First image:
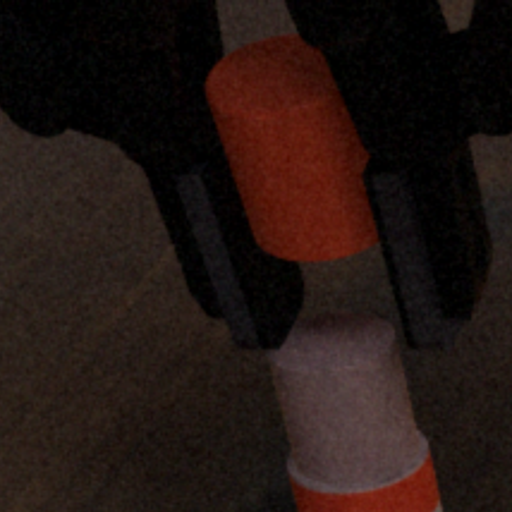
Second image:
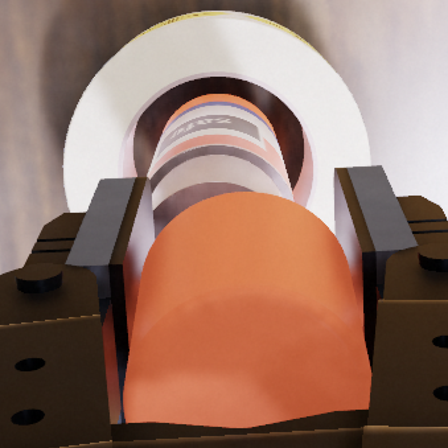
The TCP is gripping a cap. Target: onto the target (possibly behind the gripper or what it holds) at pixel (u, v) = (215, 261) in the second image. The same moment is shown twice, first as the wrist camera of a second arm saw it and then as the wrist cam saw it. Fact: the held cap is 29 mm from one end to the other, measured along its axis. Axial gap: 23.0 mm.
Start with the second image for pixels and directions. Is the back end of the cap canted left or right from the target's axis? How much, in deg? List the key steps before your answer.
Leading end at (246, 290)
20 mm back along its center line: (248, 366)
If it were straight, that would be at (249, 339)
The difference has a component of 1.3 px left
At about 8.95 px/mm, that's 1.3 / 8.95 = 0.1 mm
Its back end leans asin(0.1 / 20) = 0° that way
Final answer: 0°
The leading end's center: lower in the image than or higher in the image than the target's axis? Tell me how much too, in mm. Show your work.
Leading end at (246, 290), target at (215, 261)
Gap along the axis ≈ 23.0 mm
Pushed straight on, it lands at (243, 246)
Its miss has a component of 14.1 px toward the top of the picture
Scale that way ≈ 6.63 px/mm
Offset = 14.1 / 6.63 = 2.1 mm
Final answer: Higher, 2.1 mm
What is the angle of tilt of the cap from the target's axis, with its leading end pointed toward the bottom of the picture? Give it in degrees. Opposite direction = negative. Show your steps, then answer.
Leading end at (246, 290)
20 mm back along its center line: (248, 366)
If it were straight, that would be at (249, 339)
The difference has a component of 27.0 px toward the bottom of the picture
At about 8.61 px/mm, that's 27.0 / 8.61 = 3.1 mm
Its back end leans asin(3.1 / 20) = 9° that way, so its leading end points toward the top of the picture
Final answer: -9
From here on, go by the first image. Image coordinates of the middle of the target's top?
(330, 340)
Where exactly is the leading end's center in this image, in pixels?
(328, 218)
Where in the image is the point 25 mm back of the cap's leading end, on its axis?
(287, 90)
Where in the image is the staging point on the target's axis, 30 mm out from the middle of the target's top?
(293, 185)
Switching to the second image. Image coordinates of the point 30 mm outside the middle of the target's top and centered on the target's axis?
(214, 323)
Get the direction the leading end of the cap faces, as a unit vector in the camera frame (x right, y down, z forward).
[-0.06, -0.29, 0.95]
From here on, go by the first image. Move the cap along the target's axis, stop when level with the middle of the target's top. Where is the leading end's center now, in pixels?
(355, 336)
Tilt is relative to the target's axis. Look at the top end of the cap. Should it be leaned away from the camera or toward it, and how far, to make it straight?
Away from the camera, 8 degrees
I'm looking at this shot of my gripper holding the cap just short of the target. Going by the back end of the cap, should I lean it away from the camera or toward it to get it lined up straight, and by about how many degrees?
Away from the camera, 8°
